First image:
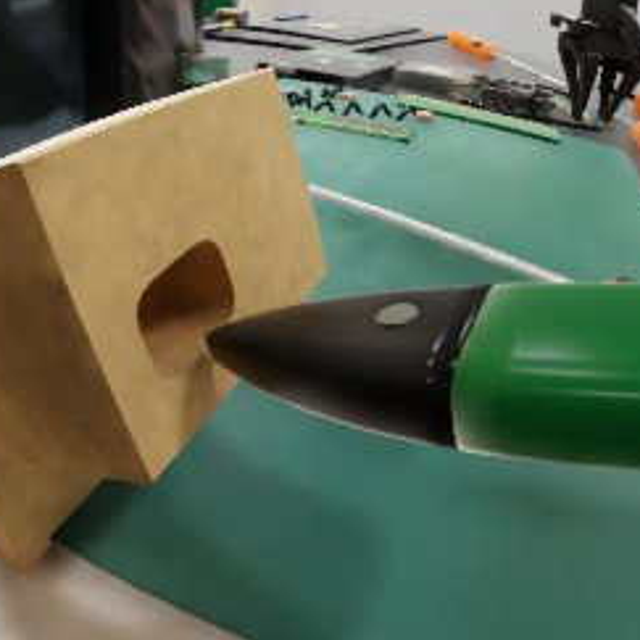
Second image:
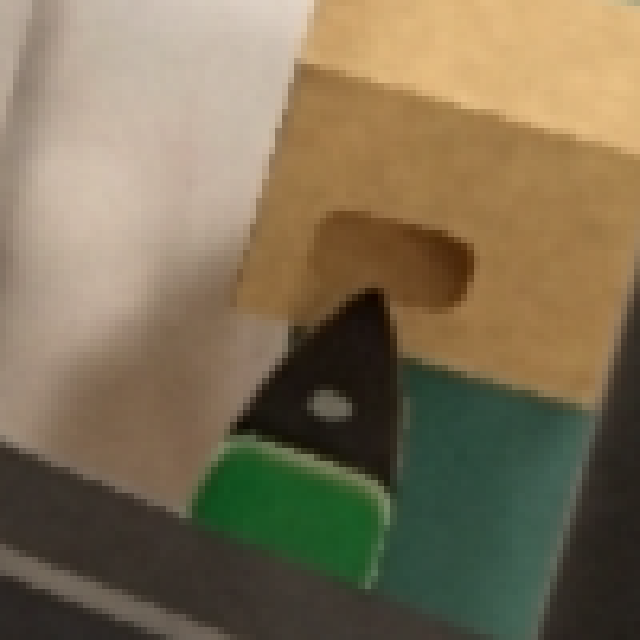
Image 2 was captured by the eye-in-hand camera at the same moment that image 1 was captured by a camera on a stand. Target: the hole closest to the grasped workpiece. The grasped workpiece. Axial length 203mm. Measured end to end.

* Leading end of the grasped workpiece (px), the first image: (208, 343)
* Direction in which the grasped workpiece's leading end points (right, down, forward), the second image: [0.27, -0.49, 0.83]

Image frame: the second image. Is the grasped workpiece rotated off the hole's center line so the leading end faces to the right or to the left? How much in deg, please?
7° right

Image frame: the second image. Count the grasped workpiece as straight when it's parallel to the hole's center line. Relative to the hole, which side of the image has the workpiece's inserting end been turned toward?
Right
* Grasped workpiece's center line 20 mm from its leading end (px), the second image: (339, 390)
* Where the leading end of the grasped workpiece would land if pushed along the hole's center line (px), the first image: (201, 343)
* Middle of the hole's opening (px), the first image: (191, 306)
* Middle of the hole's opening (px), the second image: (391, 261)

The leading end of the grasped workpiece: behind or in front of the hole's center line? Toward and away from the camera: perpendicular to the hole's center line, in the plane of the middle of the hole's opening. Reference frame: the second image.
Behind

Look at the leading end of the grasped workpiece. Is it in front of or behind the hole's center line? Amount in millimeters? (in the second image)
5.4 mm behind
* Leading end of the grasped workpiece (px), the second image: (375, 296)
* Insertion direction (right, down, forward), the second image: [0.15, -0.52, 0.84]
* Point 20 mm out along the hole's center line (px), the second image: (376, 359)
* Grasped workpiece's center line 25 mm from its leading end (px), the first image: (373, 355)
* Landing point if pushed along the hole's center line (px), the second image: (376, 291)
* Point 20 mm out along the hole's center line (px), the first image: (326, 298)

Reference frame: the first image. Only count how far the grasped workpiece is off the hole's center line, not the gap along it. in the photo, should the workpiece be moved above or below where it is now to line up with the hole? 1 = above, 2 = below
1
